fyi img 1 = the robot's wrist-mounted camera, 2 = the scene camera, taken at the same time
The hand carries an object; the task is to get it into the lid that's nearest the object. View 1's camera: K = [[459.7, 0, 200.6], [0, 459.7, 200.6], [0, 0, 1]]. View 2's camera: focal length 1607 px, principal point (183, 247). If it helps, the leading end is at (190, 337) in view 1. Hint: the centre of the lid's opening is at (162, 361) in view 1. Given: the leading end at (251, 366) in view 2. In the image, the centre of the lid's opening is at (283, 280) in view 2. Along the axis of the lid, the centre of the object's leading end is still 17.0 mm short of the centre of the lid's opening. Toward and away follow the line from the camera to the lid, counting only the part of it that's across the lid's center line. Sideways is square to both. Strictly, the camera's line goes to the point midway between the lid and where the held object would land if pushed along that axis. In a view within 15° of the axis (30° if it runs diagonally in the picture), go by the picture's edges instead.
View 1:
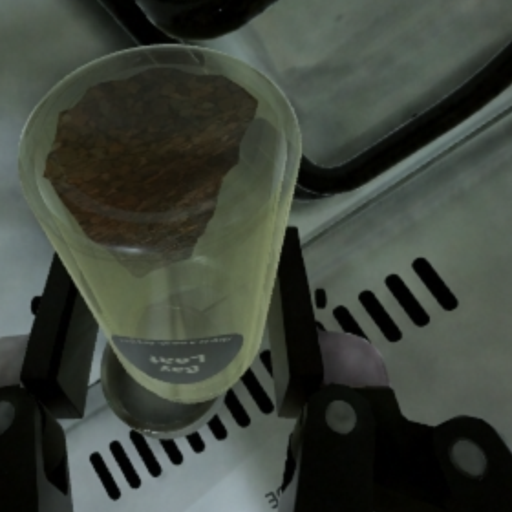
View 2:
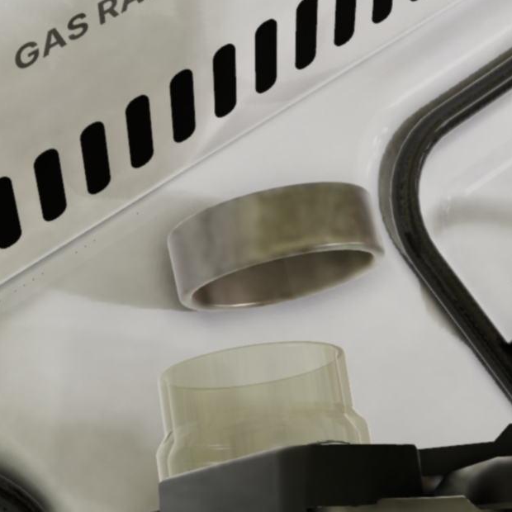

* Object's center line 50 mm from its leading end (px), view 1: (177, 259)
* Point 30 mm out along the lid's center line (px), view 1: (143, 331)
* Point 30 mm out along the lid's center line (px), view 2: (316, 421)
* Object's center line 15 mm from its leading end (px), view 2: (262, 439)
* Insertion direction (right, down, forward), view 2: [-0.21, -0.94, 0.25]
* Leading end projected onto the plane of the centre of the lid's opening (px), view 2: (232, 285)
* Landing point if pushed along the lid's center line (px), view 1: (197, 354)
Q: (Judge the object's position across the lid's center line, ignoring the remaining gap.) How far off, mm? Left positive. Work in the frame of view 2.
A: 10.2 mm
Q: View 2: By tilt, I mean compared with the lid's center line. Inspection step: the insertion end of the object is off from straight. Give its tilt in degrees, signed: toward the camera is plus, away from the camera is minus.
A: -3°
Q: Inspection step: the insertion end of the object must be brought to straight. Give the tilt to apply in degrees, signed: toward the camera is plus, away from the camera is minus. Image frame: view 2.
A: 3°
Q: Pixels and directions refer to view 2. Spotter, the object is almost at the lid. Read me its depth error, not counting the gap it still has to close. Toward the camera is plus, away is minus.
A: +6.0 mm
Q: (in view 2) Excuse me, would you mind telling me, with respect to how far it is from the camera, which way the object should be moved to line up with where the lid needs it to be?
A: Farther from the camera
